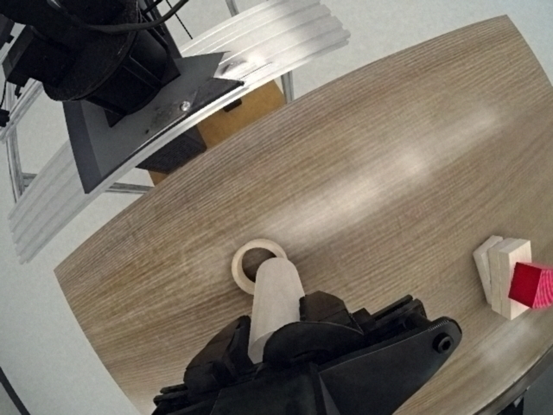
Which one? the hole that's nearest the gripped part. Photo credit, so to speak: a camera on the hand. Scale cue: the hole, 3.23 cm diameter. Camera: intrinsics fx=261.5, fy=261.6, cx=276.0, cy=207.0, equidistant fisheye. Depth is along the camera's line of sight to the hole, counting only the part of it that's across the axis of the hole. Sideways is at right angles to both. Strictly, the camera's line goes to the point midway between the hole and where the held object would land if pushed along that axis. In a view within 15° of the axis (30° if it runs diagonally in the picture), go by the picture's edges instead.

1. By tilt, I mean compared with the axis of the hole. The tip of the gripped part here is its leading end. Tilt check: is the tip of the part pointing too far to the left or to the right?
left

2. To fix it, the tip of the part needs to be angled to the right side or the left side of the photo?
It needs to be angled to the right side.

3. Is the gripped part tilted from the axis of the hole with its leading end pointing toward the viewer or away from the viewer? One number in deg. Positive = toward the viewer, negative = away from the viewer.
2

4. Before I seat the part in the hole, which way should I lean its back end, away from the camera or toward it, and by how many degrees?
Toward the camera, by 2 degrees.
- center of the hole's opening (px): (258, 269)
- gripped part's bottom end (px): (277, 276)
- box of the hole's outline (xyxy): [237, 247, 281, 290]
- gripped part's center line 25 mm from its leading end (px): (278, 291)
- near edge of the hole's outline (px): (268, 249)
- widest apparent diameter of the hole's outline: 45 px
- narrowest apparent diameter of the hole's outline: 42 px
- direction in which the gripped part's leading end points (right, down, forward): [-0.03, -0.10, 0.99]
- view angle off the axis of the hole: 17 degrees
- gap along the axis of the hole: 2.7 mm
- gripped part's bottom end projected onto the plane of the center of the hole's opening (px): (277, 275)
